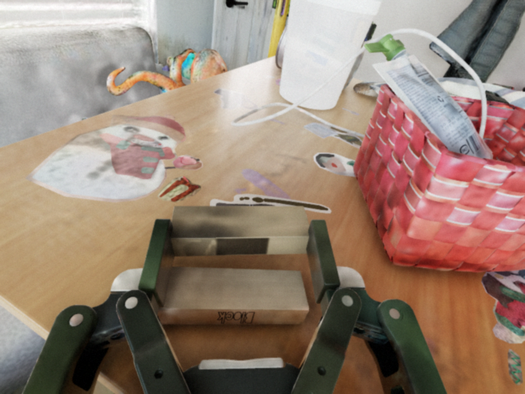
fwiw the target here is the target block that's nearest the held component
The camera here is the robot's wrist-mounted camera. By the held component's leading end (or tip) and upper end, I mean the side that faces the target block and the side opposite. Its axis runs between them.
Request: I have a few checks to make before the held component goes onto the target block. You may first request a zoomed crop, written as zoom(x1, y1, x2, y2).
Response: zoom(50, 100, 320, 370)
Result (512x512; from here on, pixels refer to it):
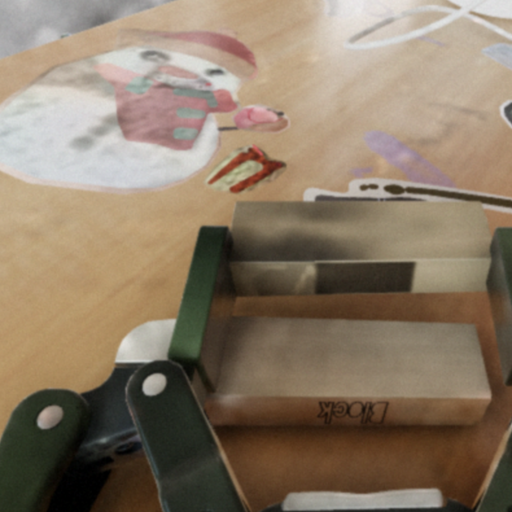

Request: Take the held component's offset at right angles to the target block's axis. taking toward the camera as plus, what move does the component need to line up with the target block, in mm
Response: +28.3 mm

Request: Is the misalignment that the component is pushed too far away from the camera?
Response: Yes

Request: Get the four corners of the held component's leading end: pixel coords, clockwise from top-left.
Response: (239, 235), (473, 233), (489, 292), (229, 298)

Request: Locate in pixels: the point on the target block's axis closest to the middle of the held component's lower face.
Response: (355, 341)

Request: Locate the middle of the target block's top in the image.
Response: (352, 355)

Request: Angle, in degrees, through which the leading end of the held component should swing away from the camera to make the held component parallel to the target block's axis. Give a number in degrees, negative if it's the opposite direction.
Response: -2

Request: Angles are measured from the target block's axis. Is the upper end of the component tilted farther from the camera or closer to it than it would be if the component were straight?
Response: closer

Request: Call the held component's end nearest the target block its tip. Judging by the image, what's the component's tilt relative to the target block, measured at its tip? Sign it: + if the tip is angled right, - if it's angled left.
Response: 5°

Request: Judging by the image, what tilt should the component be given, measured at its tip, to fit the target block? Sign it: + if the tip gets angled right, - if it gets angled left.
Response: -5°

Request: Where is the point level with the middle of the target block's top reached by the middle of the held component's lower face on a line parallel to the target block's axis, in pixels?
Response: (359, 276)

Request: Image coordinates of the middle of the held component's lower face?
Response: (361, 263)

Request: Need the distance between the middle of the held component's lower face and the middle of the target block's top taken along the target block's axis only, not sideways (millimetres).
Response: 6.2
